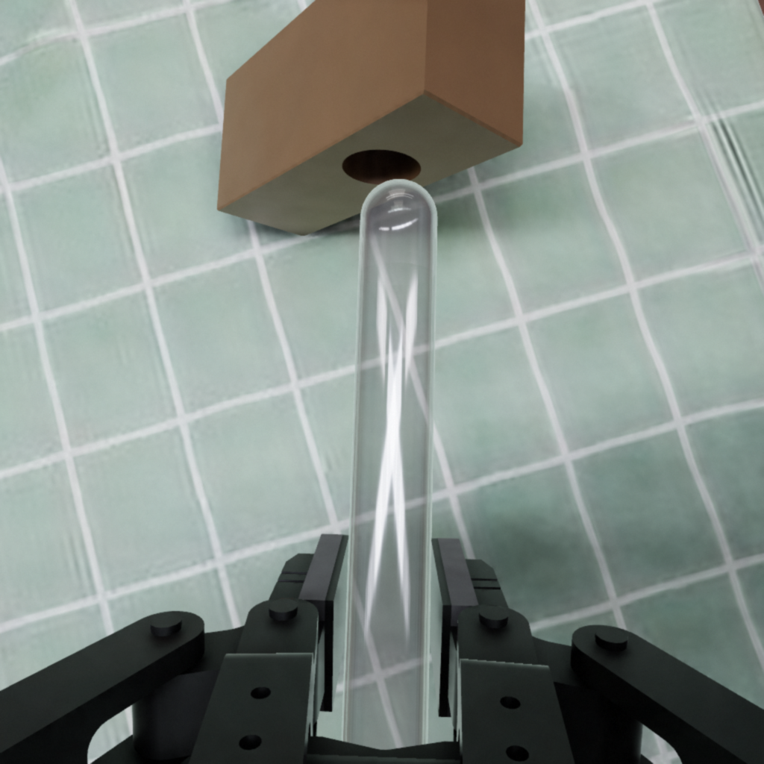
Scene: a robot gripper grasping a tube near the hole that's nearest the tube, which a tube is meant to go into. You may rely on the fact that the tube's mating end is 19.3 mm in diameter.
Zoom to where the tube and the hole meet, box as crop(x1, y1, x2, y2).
crop(160, 50, 610, 500)
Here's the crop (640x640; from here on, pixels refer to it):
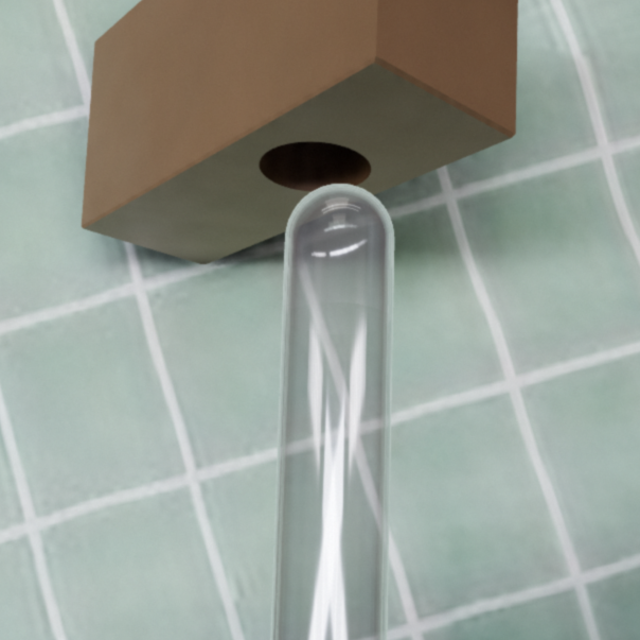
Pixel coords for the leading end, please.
(341, 189)
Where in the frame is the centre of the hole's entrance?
(315, 168)
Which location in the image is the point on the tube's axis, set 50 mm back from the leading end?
(333, 466)
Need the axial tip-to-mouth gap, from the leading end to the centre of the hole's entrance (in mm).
3.8 mm
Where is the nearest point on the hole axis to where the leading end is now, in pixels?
(314, 188)
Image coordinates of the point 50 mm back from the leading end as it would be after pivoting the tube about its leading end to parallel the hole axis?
(329, 467)
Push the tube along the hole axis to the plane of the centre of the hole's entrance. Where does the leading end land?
(341, 169)
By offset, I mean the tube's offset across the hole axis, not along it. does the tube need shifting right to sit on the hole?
no
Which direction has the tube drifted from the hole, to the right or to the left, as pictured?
It has drifted to the right.
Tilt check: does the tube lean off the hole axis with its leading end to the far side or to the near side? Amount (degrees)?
far side, 2°
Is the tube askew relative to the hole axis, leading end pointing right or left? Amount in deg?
left, 1°
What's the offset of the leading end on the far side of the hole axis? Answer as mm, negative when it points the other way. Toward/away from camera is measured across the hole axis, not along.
-0.2
